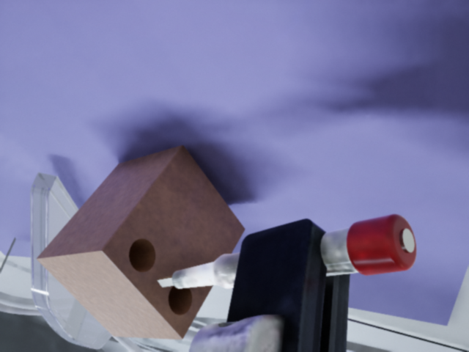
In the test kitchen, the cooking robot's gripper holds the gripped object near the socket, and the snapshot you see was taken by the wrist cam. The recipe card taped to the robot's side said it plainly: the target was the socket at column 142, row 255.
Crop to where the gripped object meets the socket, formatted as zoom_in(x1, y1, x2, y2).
zoom_in(110, 180, 280, 350)
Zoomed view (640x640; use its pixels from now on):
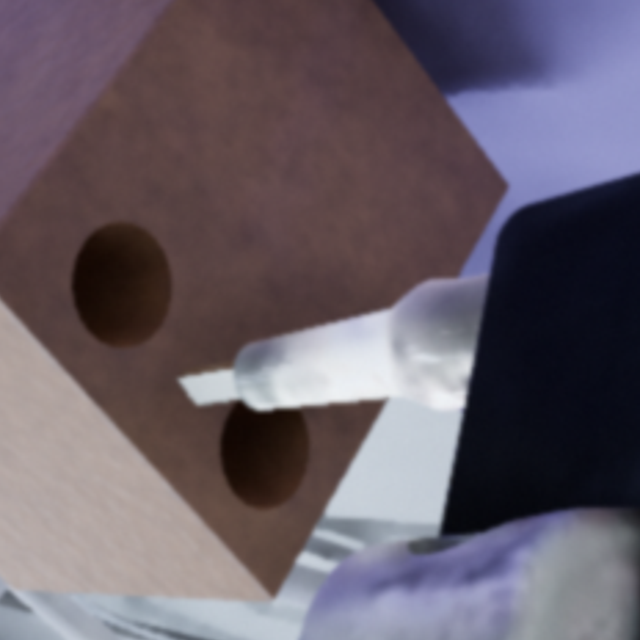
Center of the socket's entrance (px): (123, 284)
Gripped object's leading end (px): (190, 387)
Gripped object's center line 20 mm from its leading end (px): (360, 358)
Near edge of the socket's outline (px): (71, 287)
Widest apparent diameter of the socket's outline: 127 px
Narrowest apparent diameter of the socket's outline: 100 px
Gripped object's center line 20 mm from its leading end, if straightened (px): (365, 378)
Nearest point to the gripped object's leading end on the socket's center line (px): (160, 280)
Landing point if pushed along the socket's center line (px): (152, 389)
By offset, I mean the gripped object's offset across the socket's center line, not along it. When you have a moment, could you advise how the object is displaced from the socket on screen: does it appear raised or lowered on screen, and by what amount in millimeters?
Lowered, 9 mm
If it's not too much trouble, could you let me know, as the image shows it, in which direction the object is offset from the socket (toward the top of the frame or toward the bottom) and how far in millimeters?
Toward the bottom of the frame, 9 mm
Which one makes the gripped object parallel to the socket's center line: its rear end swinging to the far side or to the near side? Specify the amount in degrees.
1.0° to the far side
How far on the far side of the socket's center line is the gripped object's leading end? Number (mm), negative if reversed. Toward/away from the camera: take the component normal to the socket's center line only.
2
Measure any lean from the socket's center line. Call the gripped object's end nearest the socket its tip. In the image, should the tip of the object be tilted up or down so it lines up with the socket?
up
